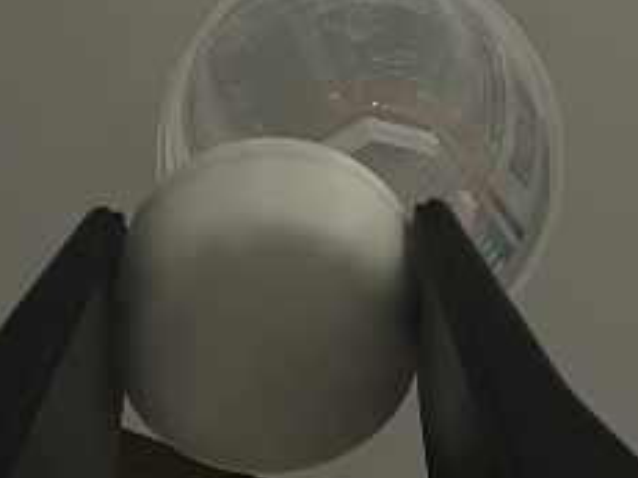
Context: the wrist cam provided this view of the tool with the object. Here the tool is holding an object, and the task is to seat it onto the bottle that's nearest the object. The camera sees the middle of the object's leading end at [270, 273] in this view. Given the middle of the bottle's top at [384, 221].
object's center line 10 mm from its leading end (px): [268, 335]
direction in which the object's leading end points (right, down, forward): [-0.06, -0.28, 0.96]
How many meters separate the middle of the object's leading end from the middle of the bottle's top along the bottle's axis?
Hard to tell when looking along the axis: probably 0.0270 to 0.0450 m. A side view would help.
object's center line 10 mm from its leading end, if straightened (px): [269, 303]
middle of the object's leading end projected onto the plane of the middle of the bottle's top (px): [272, 191]
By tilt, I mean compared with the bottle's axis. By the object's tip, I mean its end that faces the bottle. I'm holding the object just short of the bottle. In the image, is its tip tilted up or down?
Up
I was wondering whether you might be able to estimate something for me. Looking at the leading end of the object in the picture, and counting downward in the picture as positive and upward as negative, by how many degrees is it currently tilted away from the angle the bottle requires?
-17°
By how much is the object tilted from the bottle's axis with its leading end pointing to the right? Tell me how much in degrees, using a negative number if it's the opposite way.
0
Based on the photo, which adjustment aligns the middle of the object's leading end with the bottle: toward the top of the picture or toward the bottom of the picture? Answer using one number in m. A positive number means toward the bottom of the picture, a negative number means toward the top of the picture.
0.0040
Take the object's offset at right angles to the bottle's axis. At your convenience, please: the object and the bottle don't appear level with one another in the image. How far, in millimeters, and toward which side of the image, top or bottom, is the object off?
Toward the top, 4.0 mm
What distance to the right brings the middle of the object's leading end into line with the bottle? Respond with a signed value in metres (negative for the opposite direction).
0.0138
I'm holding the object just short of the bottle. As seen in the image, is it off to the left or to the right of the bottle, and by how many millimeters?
To the left, 13.8 mm
